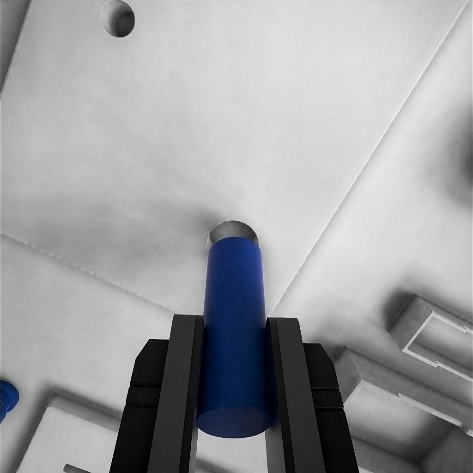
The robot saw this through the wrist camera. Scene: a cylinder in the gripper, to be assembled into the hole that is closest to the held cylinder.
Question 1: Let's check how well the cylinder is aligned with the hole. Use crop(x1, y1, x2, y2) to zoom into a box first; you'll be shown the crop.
crop(90, 150, 370, 430)
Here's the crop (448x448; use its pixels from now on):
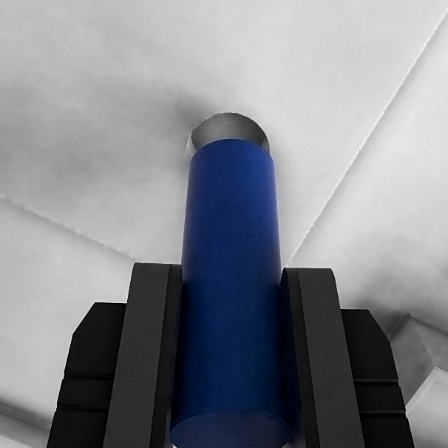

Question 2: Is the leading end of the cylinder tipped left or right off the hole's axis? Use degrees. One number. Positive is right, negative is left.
1.2

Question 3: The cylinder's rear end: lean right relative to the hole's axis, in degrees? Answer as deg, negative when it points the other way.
-1.2

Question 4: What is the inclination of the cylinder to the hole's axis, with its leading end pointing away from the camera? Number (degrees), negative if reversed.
-23.3

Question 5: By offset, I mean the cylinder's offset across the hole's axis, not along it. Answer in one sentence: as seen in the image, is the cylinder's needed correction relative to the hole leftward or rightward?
Its needed correction is leftward.

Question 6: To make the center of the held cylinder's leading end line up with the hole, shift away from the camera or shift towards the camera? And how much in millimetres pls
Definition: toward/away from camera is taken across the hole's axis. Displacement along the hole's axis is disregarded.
away, 0.6 mm

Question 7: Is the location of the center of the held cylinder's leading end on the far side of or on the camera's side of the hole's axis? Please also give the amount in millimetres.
camera's side, 0.6 mm

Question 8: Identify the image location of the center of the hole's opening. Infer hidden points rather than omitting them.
(228, 152)

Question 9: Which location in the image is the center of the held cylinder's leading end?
(232, 168)

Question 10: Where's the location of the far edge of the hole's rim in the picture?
(228, 190)

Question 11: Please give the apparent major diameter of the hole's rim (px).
82 px

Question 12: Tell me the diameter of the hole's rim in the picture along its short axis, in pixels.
76 px

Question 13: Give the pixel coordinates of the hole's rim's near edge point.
(227, 112)

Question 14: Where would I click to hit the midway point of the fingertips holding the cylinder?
(229, 341)

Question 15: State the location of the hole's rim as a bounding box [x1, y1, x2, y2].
[186, 112, 269, 190]

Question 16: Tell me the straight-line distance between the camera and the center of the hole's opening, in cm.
12.7 cm

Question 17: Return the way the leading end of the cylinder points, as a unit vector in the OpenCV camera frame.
[0.01, -0.67, 0.75]

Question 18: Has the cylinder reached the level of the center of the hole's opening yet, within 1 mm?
no

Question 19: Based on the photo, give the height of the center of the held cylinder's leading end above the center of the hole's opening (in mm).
10.9 mm

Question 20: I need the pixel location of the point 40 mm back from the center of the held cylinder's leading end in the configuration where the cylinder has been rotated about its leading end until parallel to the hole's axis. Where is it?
(234, 283)

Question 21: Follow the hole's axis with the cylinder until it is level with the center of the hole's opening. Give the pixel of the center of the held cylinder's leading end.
(231, 149)
